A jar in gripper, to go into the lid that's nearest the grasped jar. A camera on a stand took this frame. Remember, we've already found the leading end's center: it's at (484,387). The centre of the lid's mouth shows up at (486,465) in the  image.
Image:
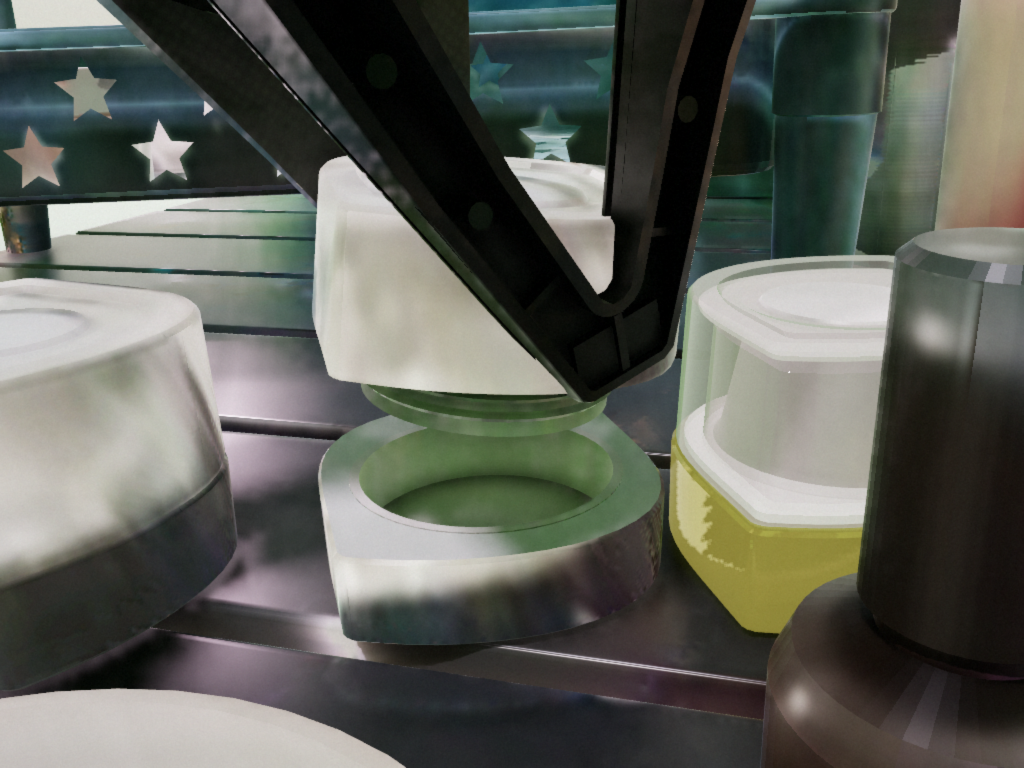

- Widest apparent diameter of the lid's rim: 253 px
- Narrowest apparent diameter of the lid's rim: 104 px
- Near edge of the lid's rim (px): (488,525)
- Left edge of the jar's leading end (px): (361,379)
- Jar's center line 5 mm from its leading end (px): (487,354)
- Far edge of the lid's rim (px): (484,418)
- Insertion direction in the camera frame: [0.03, 0.94, 0.33]
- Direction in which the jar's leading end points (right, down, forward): [-0.08, 0.93, 0.35]
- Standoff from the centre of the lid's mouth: 12.6 mm
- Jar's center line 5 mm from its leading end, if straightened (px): (483,354)
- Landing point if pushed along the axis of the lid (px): (487,466)

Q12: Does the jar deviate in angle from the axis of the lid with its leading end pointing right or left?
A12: Left

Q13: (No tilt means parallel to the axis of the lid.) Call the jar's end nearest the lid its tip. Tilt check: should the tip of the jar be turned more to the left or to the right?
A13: right

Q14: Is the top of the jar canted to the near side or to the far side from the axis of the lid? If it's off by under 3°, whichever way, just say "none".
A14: none
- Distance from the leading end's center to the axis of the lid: 0.4 mm
